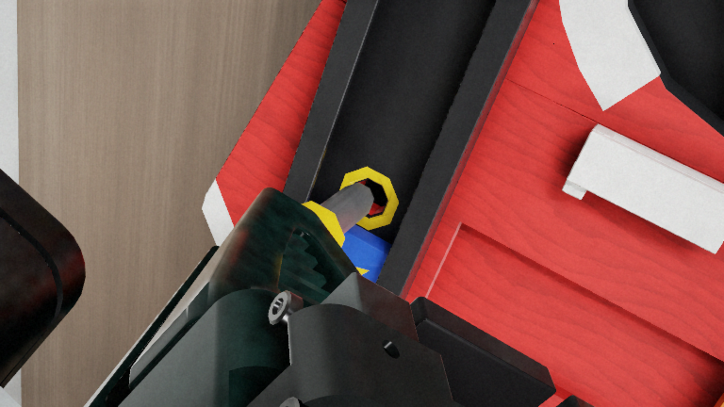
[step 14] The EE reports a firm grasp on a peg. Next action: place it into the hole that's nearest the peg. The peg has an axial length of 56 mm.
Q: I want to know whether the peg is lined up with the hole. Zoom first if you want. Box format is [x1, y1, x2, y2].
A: [300, 130, 430, 260]
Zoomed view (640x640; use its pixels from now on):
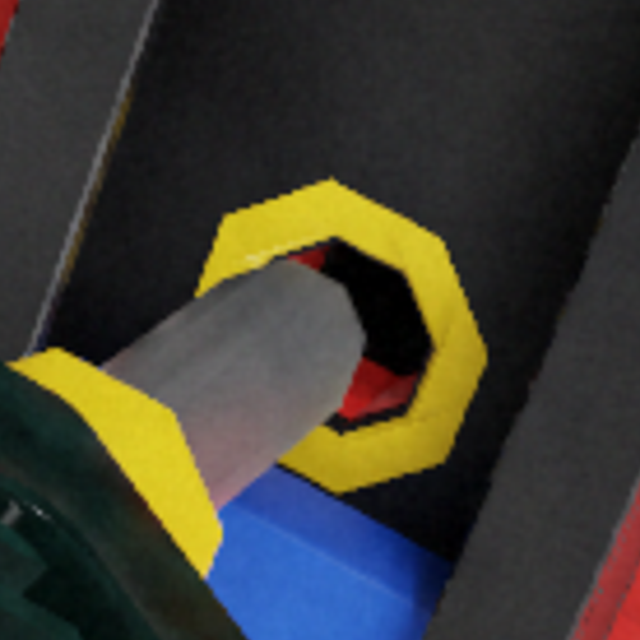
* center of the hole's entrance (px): (334, 338)
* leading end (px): (303, 326)
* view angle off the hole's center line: 30°
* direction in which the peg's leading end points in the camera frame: [0.39, -0.31, 0.86]
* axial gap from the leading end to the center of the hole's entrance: 1.0 cm
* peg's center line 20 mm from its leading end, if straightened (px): (147, 438)
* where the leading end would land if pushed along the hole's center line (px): (370, 277)
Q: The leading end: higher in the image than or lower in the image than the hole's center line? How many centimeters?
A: higher, 0.4 cm
